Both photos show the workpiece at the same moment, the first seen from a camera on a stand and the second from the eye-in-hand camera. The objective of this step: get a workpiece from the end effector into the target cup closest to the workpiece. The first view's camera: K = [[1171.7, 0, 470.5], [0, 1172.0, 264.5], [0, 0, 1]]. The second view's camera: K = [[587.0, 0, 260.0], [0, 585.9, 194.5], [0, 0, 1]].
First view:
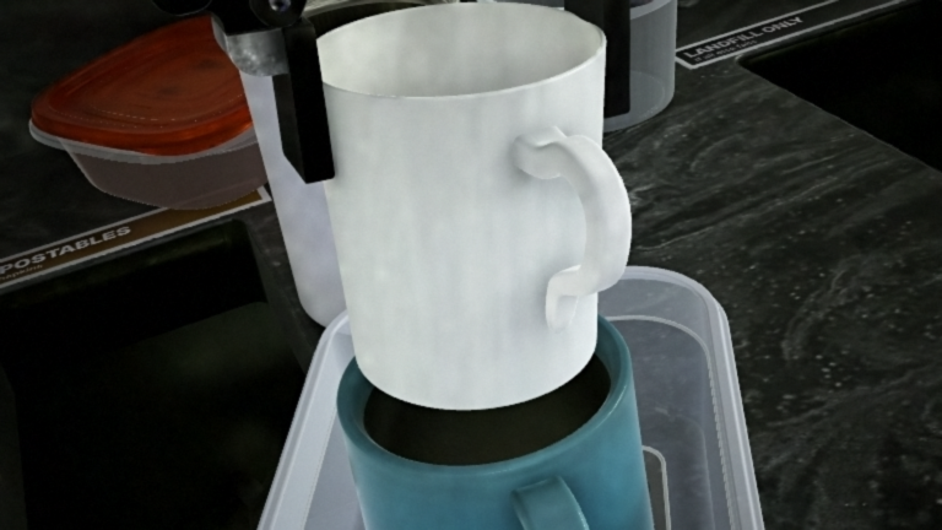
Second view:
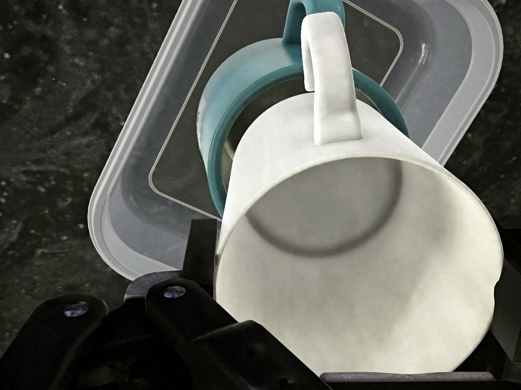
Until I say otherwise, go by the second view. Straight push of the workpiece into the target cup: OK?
Not yet. Swing the workpiece's rear end 6 degrees right, pivoting on its leading end. Then push it straight in.
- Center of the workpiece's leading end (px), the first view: (475, 341)
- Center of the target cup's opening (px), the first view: (481, 372)
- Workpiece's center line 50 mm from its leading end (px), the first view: (462, 171)
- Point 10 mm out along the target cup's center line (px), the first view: (476, 342)
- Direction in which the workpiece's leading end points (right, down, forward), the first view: [0.07, 0.88, 0.47]
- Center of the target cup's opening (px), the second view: (311, 168)
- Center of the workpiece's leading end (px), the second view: (317, 177)
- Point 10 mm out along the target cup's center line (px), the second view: (317, 176)
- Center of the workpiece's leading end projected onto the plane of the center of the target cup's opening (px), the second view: (311, 168)
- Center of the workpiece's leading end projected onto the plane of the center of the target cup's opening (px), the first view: (481, 371)
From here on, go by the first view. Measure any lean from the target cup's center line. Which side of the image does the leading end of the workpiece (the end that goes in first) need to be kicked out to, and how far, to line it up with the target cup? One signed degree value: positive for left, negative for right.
-5°
